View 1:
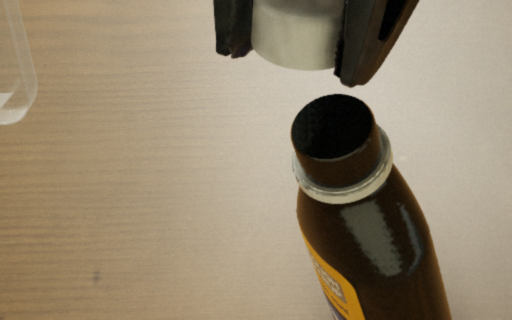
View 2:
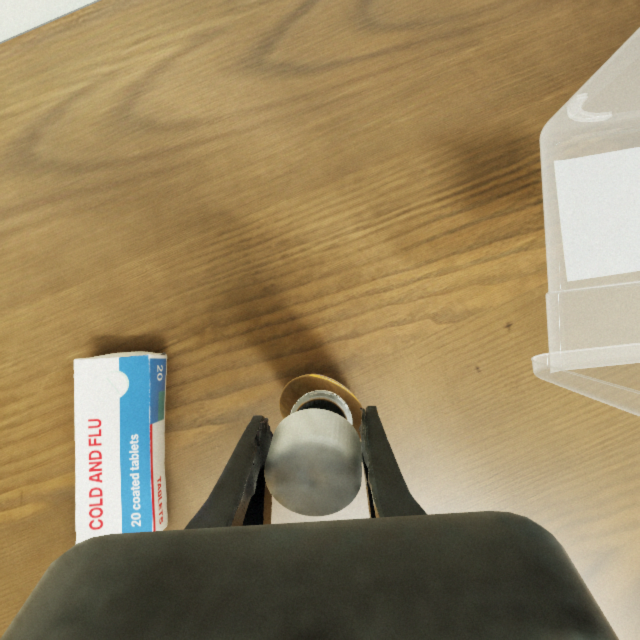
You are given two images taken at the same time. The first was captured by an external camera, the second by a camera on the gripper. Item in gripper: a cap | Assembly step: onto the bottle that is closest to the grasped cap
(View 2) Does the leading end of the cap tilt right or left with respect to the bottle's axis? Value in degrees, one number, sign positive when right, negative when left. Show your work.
Leading end at (316, 447)
10 mm back along its center line: (313, 467)
If it were straight, that would be at (314, 454)
The difference has a component of 1.3 px left
At about 3.19 px/mm, that's 1.3 / 3.19 = 0.4 mm
Its rear end leans asin(0.4 / 10) = 2° that way, so its leading end points right
Final answer: 2
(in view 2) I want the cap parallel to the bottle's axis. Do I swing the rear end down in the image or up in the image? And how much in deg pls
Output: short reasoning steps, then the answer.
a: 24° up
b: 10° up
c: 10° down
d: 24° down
Leading end at (316, 447)
10 mm back along its center line: (313, 467)
If it were straight, that would be at (314, 454)
The difference has a component of 13.3 px down in the image
At about 3.29 px/mm, that's 13.3 / 3.29 = 4.0 mm
Its rear end leans asin(4.0 / 10) = 24° that way, so its leading end points up in the image
Final answer: a
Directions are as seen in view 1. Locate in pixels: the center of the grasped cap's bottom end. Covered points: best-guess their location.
(306, 42)
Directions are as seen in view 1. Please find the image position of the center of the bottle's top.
(332, 126)
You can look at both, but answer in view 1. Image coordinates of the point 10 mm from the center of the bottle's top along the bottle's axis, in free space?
(325, 105)
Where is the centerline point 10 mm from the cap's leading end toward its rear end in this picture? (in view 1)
(307, 11)
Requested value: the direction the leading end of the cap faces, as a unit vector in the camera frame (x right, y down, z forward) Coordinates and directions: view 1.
[-0.03, 0.83, 0.55]
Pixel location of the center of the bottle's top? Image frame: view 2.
(319, 427)
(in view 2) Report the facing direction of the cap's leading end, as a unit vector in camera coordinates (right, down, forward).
[0.07, -0.31, 0.95]
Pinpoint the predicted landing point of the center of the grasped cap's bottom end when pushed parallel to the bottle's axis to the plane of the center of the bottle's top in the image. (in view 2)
(319, 428)
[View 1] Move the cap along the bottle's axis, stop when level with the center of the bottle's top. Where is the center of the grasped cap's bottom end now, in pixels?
(332, 125)
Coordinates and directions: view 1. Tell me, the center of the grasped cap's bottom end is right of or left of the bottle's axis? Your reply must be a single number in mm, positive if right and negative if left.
0.1
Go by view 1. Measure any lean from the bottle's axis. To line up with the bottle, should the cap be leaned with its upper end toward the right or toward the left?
Its upper end should be leaned toward the left.
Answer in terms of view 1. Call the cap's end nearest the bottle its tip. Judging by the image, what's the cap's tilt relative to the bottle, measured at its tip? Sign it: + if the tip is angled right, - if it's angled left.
-18°
